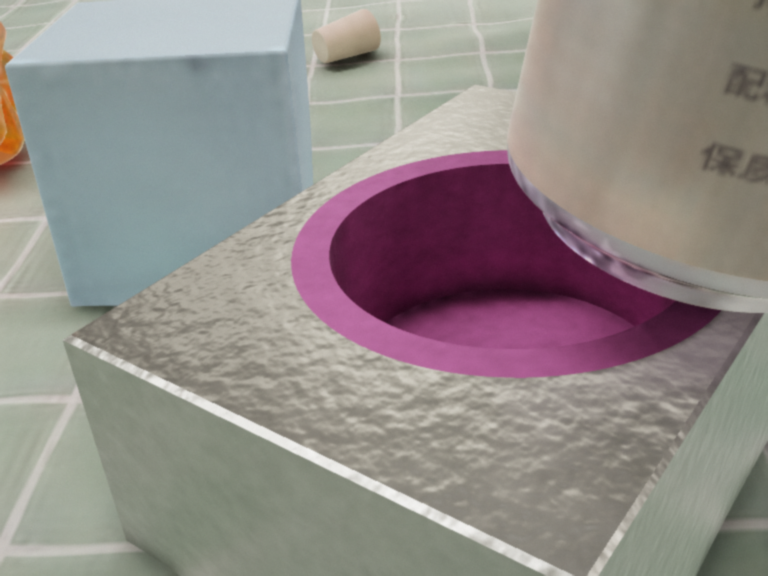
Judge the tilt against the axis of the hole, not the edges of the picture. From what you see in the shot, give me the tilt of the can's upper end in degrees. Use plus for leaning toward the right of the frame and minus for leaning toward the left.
11°
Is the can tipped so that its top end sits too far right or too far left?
right
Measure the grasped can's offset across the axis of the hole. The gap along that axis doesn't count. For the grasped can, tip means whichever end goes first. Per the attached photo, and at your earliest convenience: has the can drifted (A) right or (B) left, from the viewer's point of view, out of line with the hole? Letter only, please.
A
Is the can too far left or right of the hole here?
right
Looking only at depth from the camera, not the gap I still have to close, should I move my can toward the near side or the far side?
Toward the far side.
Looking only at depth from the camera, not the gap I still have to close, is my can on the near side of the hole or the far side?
It's on the near side.
